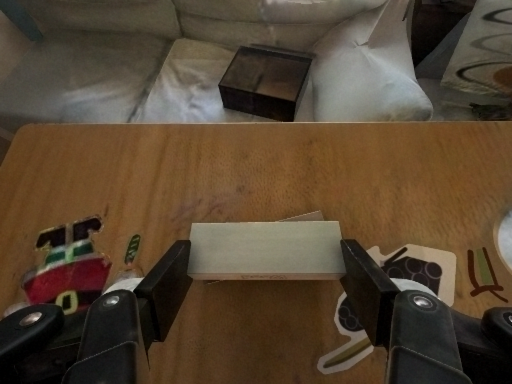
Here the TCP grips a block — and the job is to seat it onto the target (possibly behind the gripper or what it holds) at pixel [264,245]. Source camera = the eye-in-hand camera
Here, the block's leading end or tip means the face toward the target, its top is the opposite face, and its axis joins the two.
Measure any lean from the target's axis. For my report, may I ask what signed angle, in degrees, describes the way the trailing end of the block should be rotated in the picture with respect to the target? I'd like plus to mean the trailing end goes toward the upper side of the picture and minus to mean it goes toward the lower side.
-12°

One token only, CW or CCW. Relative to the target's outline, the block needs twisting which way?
CCW

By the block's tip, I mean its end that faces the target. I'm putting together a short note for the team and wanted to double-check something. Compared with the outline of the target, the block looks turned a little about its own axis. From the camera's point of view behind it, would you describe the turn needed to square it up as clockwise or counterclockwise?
Counterclockwise

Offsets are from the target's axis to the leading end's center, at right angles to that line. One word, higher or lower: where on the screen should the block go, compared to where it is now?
higher

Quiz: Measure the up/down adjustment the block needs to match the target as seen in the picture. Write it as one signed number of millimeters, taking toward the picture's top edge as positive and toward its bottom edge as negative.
+5.3 mm

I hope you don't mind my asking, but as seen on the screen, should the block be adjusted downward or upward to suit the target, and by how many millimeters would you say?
Upward, 5.3 mm
